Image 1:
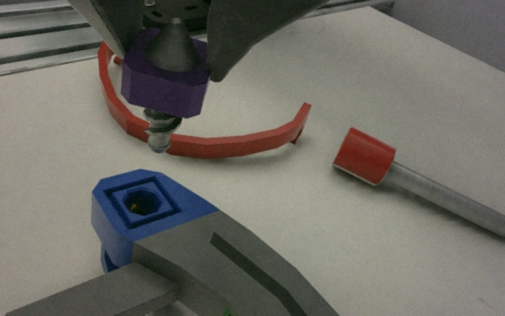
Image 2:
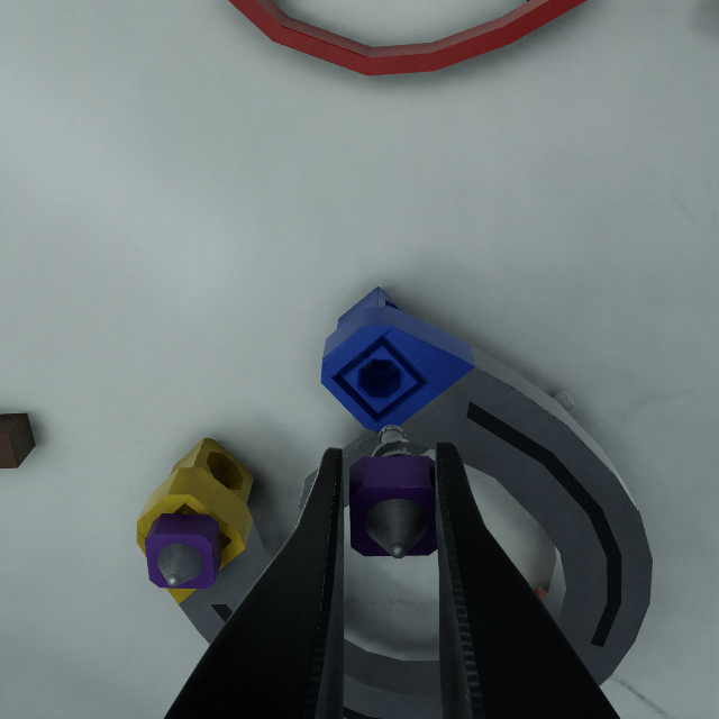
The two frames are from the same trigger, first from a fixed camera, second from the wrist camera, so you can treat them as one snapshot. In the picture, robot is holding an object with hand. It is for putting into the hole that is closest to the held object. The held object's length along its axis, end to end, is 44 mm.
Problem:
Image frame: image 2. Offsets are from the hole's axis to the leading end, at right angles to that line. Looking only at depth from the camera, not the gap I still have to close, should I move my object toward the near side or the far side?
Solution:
Toward the near side.

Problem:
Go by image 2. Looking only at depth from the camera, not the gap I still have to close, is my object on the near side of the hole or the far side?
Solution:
It's on the far side.

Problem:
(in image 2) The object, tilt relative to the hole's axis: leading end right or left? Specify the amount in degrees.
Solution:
2° left

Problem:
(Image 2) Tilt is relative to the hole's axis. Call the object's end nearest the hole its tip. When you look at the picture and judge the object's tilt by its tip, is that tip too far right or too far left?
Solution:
The tip is too far left.

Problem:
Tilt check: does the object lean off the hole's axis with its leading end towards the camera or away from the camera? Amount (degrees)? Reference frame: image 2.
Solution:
7° towards

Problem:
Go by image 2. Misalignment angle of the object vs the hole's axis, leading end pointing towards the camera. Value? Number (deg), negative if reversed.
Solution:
+7
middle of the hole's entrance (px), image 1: (143, 200)
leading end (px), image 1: (158, 147)
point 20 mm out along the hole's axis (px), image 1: (148, 156)
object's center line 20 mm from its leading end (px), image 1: (165, 97)
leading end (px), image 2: (391, 431)
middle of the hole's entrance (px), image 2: (380, 380)
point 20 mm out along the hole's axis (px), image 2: (380, 412)
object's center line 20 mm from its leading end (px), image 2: (394, 481)
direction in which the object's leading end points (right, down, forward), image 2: [0.00, -0.52, 0.85]
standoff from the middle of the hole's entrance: 26.1 mm
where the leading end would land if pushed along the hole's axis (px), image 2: (390, 387)
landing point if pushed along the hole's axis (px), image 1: (149, 207)
